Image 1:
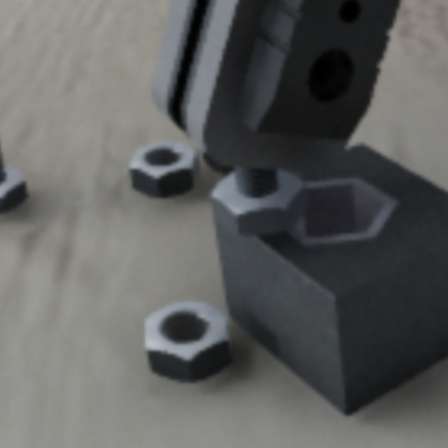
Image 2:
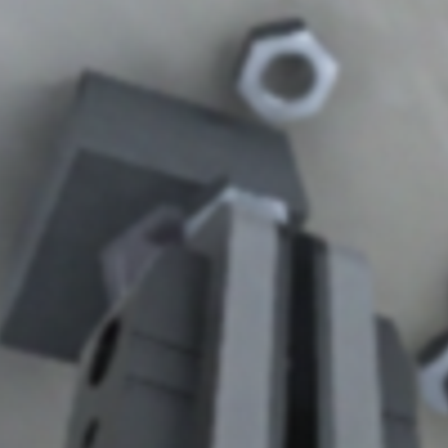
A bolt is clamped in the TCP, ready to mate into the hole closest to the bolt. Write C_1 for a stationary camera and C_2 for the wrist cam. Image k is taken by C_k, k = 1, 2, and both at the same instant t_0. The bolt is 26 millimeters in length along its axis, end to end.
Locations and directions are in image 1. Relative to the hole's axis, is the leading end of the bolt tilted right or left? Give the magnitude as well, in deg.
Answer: Right, 1°
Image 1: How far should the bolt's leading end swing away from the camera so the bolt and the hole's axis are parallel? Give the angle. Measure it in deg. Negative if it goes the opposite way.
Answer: 1
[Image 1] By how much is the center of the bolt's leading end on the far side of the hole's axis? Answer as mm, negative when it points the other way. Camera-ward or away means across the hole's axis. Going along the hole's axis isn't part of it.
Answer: -2.3
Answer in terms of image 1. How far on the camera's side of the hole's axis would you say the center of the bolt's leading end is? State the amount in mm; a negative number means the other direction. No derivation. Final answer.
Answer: 2.3
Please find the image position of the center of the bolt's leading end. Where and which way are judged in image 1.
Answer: (261, 213)
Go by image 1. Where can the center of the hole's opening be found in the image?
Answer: (332, 209)
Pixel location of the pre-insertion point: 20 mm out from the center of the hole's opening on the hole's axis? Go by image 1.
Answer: (324, 80)
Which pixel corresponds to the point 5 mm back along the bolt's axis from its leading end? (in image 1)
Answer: (257, 181)
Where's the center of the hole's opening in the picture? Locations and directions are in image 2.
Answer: (174, 272)
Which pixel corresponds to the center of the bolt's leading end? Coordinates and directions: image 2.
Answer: (233, 219)
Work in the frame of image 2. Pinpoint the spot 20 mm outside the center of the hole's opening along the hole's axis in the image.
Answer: (184, 388)
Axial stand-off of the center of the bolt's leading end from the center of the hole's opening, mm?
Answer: 1.7 mm
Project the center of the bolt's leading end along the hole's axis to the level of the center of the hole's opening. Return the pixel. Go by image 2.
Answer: (231, 211)
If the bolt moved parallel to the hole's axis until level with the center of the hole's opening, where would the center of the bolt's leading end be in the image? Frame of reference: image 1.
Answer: (262, 224)
